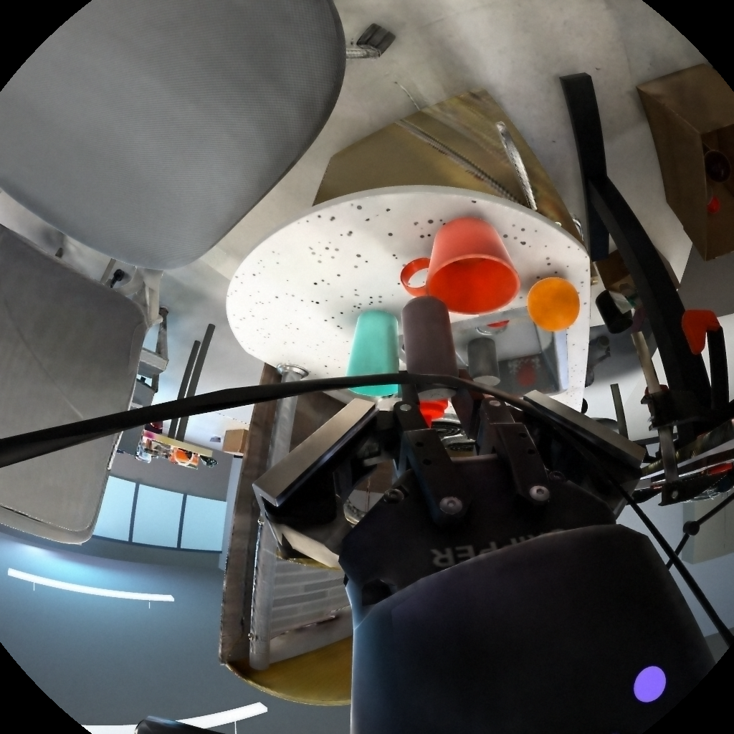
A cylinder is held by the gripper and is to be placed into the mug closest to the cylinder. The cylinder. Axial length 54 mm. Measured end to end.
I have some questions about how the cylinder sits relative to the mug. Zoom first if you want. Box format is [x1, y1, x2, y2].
[320, 120, 620, 420]
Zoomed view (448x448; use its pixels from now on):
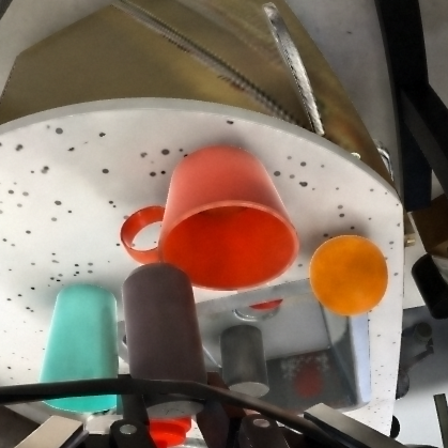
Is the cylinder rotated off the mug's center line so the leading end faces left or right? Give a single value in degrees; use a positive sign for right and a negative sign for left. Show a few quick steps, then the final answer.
Leading end at [155, 278]
50 mm back along its center line: [171, 399]
If it were straight, that would be at [153, 397]
The difference has a component of 16.5 px right
At about 2.86 px/mm, that's 16.5 / 2.86 = 5.8 mm
Its tail end leans asin(5.8 / 50) = 7° that way, so its leading end points left
So: -7
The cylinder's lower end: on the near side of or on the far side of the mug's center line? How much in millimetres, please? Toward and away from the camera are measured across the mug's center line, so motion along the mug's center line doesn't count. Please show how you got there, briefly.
Leading end at [155, 278], mug at [229, 251]
Gap along the axis ≈ 11.9 mm
Pushed straight in, it lands at [155, 255]
Its miss has a component of 0.1 px to the far side
Scale that way ≈ 1.54 px/mm
Offset = 0.1 / 1.54 = 0.1 mm
So: 0.1 mm to the far side
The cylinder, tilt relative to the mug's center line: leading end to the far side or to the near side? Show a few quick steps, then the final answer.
If it were straight, the cylinder would be seen about 54° from end-on
It's seen about 58° from end-on
Its tail end leans 58 - 54 = 4° to the far side, so its leading end points to the near side
So: Near side
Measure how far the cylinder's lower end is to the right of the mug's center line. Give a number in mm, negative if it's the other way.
-30.3
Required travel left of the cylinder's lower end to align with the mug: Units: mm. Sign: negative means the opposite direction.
-30.3
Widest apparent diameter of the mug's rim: 131 px
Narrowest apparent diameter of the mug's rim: 83 px
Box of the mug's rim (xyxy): [163, 205, 293, 288]
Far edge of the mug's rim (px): [227, 289]
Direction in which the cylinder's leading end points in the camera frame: [-0.04, -0.92, 0.38]
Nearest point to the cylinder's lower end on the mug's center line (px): [231, 275]
